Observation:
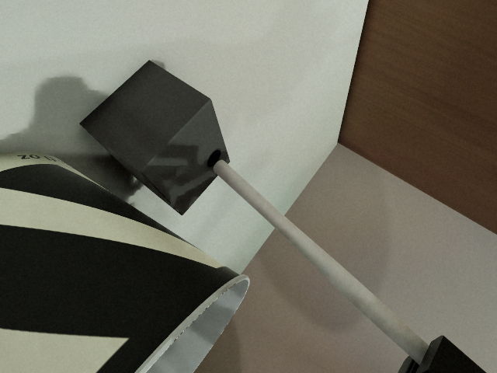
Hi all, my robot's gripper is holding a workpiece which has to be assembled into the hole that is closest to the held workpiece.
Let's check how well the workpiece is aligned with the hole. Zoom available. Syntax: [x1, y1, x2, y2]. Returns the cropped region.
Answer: [160, 120, 260, 220]
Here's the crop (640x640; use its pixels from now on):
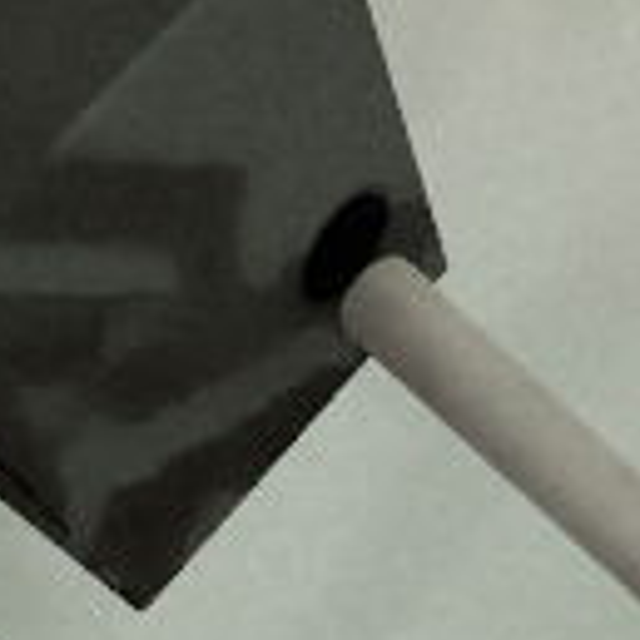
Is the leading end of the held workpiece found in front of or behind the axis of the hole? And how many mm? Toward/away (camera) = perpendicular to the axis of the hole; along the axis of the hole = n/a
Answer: 0.6 mm in front
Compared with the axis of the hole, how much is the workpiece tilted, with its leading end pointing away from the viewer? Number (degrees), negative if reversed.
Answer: 7
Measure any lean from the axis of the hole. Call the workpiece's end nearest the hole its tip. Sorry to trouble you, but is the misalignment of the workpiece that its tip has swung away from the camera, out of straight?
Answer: Yes
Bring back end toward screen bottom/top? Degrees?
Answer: Toward screen top, 6°
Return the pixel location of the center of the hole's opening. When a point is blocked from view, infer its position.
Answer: (344, 248)
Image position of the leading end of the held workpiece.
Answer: (375, 295)
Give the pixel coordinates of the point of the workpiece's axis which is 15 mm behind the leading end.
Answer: (497, 408)
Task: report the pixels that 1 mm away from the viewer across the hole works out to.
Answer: 5.3
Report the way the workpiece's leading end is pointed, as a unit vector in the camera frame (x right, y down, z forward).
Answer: [-0.67, -0.61, 0.42]
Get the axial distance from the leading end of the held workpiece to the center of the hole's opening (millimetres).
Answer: 5.0
